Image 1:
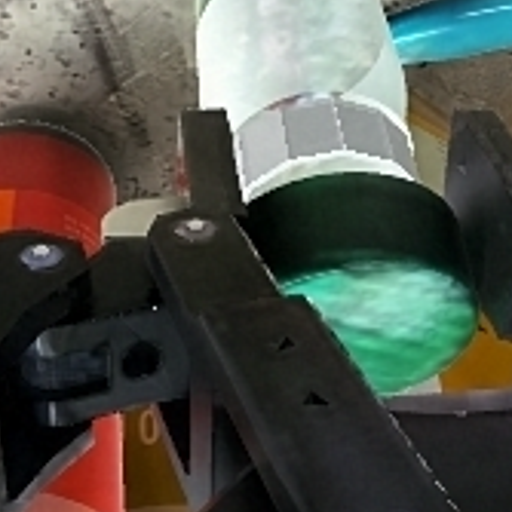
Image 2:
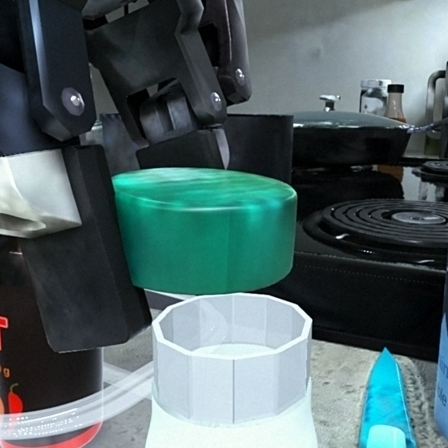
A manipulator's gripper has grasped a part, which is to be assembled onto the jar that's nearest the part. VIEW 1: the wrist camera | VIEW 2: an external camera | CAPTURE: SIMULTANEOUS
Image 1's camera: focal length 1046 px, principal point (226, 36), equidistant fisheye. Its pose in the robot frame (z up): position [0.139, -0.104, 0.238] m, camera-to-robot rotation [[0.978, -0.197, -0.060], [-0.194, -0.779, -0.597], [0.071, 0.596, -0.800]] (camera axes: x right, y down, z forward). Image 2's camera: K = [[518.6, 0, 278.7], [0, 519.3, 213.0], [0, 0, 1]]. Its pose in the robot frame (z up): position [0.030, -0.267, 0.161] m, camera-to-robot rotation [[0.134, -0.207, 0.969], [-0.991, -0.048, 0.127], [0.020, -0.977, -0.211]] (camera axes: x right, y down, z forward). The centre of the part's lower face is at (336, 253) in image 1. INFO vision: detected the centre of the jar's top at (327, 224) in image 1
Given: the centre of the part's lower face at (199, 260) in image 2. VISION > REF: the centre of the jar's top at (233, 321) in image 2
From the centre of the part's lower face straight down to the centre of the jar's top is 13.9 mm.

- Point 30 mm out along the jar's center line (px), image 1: (353, 359)
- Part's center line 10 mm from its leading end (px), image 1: (344, 303)
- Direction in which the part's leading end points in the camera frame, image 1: [-0.07, -0.65, 0.76]
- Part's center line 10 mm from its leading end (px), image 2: (202, 217)
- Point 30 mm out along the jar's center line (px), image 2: (233, 191)
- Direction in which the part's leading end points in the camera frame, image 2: [-0.08, 0.97, 0.23]
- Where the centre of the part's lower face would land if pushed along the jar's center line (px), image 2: (200, 317)
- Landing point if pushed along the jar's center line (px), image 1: (324, 194)

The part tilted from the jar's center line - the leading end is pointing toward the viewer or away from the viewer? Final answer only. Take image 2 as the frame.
Away

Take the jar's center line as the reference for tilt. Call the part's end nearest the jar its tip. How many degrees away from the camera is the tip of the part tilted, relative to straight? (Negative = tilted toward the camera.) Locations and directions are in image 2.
2°

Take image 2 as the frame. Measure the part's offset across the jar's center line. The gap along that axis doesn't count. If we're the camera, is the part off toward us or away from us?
away from us

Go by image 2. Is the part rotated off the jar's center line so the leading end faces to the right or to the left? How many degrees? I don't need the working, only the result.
Left, 3°

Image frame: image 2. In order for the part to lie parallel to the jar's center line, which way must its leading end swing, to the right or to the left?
Right

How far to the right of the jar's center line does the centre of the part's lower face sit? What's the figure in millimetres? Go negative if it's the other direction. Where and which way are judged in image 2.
-7

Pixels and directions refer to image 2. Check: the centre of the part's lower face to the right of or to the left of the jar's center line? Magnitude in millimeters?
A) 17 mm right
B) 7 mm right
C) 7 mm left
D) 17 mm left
C

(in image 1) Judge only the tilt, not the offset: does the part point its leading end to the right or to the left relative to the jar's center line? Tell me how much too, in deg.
Right, 1°
